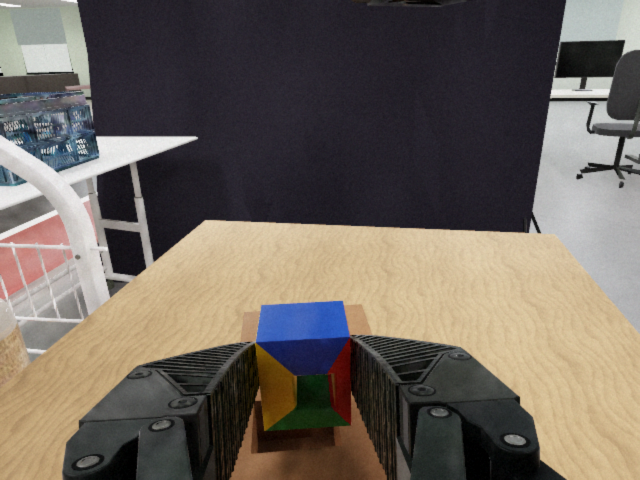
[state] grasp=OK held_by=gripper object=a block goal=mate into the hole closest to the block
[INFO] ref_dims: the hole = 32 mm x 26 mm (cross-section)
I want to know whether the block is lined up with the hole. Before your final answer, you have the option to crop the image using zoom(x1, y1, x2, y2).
zoom(210, 240, 450, 480)
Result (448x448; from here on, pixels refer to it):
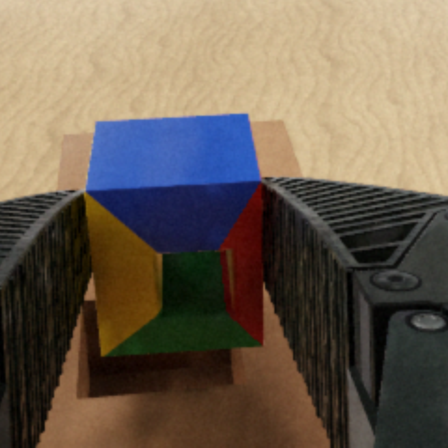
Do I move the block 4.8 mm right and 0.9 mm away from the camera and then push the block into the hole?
No. That move goes the wrong way. Roll the block 3° counterclockwise, as seen from its upper end. Shift the block 4.8 mm left and 0.9 mm away from the camera. Then slide it straight in.
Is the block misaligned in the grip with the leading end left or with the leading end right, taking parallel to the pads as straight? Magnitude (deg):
Right, 1°
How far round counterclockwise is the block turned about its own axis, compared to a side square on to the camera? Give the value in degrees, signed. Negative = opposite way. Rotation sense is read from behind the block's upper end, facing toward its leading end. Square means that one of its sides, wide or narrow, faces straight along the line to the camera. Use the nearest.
-1
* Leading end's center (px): [181, 307]
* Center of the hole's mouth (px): [159, 339]
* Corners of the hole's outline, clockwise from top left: [82, 300], [230, 288], [247, 383], [76, 399]
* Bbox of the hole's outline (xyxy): [76, 288, 247, 399]
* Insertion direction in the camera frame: [0.02, 0.93, 0.37]
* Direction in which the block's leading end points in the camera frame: [0.04, 0.93, 0.36]
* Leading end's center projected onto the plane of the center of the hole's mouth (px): [183, 341]
